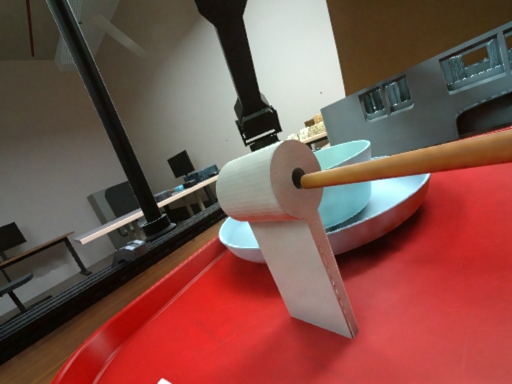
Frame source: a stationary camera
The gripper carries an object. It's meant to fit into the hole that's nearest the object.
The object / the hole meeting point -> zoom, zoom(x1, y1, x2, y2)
zoom(270, 130, 380, 240)
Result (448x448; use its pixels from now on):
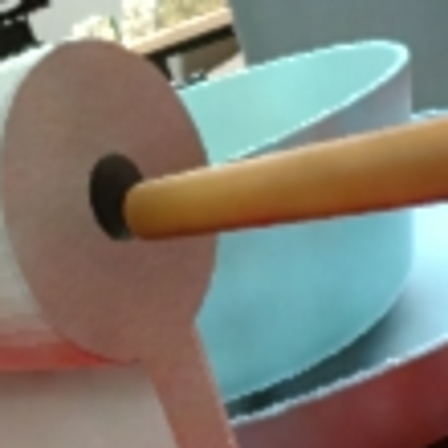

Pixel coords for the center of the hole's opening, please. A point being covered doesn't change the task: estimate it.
(119, 197)

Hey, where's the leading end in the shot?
(138, 214)

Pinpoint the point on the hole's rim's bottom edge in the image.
(128, 242)

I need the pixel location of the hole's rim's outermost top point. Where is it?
(111, 152)

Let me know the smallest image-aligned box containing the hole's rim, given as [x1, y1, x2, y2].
[88, 152, 149, 242]

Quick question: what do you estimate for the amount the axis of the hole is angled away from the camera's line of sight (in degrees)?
50.3

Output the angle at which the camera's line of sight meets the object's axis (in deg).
51.2

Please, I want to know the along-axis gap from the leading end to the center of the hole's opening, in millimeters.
2.4

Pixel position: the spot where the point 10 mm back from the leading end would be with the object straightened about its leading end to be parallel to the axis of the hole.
(238, 195)

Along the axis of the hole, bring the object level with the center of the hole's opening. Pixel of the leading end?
(116, 218)

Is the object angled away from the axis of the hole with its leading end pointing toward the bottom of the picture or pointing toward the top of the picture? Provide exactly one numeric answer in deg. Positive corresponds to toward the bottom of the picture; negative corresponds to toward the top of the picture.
-0.7

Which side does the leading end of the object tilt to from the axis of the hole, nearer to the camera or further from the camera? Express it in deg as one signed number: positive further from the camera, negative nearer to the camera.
0.0

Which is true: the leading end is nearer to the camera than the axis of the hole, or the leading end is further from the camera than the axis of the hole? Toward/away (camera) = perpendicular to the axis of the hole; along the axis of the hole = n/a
nearer

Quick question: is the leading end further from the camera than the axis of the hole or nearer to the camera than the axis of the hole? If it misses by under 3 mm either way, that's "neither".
neither

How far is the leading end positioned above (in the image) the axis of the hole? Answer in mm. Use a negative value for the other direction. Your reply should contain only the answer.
-1.7
